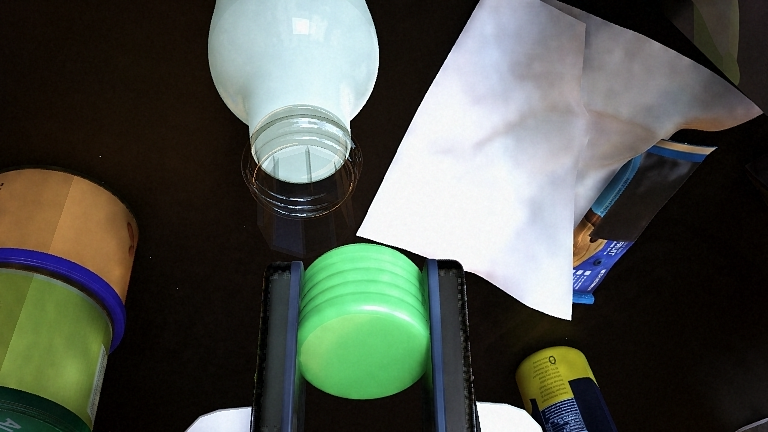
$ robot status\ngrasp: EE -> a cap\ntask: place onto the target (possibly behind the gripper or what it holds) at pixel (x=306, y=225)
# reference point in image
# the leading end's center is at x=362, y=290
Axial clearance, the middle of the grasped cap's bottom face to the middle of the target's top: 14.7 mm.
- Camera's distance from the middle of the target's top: 13.1 cm
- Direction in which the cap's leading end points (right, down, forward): [-0.03, -0.60, 0.80]
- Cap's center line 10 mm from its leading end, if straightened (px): x=368, y=331
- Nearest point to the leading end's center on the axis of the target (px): x=310, y=279
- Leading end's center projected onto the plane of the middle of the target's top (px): x=355, y=237
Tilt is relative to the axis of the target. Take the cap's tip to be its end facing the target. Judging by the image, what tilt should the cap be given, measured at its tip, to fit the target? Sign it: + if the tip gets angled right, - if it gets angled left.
-6°
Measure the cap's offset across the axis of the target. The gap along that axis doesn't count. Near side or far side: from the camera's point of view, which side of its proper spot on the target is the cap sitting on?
Far side
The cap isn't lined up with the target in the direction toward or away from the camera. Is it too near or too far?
Too far
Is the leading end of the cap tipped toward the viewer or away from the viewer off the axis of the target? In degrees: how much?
8° away
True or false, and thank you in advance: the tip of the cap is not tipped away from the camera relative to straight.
False
